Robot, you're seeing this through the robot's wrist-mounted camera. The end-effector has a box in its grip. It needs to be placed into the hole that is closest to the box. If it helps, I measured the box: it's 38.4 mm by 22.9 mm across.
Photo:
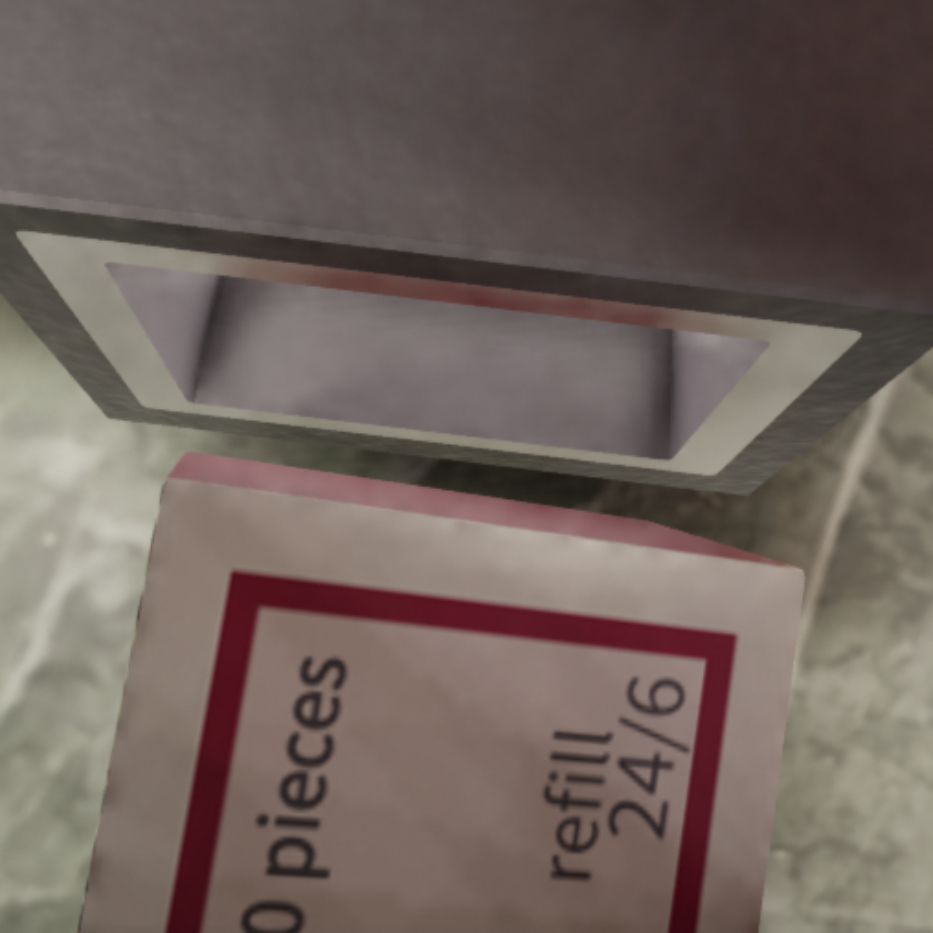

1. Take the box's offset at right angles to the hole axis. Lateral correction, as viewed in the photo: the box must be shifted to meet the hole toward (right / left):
Left
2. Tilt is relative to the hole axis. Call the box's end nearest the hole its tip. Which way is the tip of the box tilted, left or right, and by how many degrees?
Right, 2.5 degrees
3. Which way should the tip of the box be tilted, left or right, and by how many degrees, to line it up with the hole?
Left, 2.5 degrees
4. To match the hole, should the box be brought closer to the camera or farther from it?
Closer
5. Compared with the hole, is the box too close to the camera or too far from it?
Too far
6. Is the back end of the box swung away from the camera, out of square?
Yes
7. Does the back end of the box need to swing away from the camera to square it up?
No
